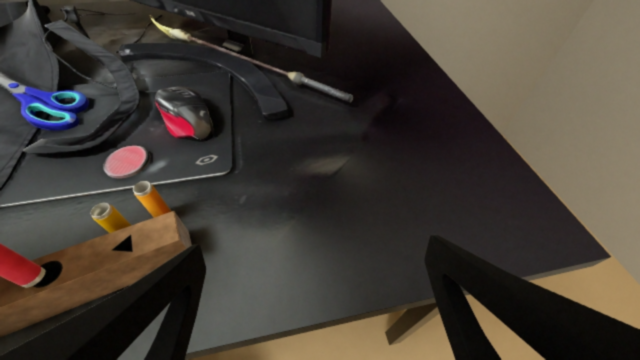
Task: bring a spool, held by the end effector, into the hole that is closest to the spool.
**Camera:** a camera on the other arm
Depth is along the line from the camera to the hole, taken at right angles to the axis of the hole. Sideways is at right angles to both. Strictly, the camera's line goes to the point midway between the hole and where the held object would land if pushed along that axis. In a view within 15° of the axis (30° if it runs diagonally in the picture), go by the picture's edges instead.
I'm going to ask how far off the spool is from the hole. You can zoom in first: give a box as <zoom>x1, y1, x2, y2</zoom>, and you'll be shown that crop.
<zoom>0, 210, 100, 310</zoom>
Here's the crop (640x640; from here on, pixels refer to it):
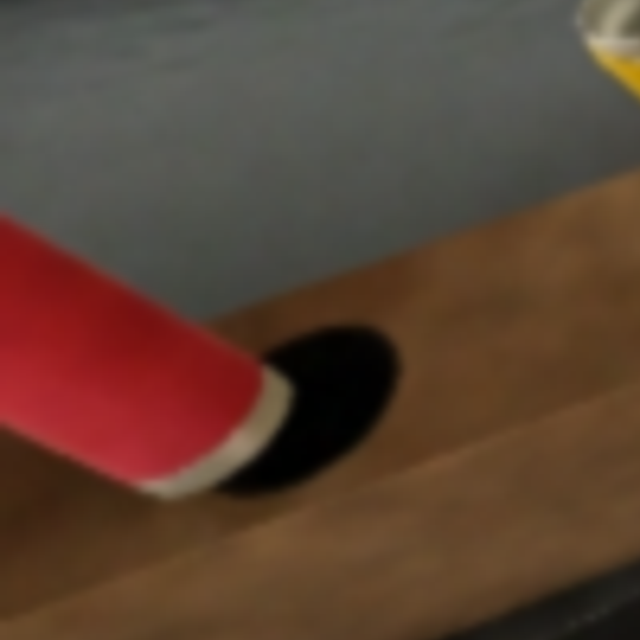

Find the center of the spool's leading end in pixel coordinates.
[222, 435]

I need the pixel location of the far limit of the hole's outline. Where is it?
[241, 380]

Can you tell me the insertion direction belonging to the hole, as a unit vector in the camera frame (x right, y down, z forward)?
[-0.02, 0.63, 0.78]

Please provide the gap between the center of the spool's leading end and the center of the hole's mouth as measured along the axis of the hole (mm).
5

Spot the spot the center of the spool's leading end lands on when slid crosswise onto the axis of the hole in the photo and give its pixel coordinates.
[274, 395]

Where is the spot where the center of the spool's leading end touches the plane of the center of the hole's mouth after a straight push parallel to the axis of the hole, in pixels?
[248, 448]

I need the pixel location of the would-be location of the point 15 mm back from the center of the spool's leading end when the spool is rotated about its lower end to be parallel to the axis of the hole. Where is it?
[130, 392]

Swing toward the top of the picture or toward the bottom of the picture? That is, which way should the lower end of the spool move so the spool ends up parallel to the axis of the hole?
Up

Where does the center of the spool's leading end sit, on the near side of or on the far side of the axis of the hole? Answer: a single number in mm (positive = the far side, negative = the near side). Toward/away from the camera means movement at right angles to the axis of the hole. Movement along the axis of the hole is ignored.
1

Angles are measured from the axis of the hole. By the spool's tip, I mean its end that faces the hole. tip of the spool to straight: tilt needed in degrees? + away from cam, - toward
+12°

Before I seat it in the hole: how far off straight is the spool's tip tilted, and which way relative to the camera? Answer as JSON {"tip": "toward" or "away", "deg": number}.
{"tip": "toward", "deg": 12}
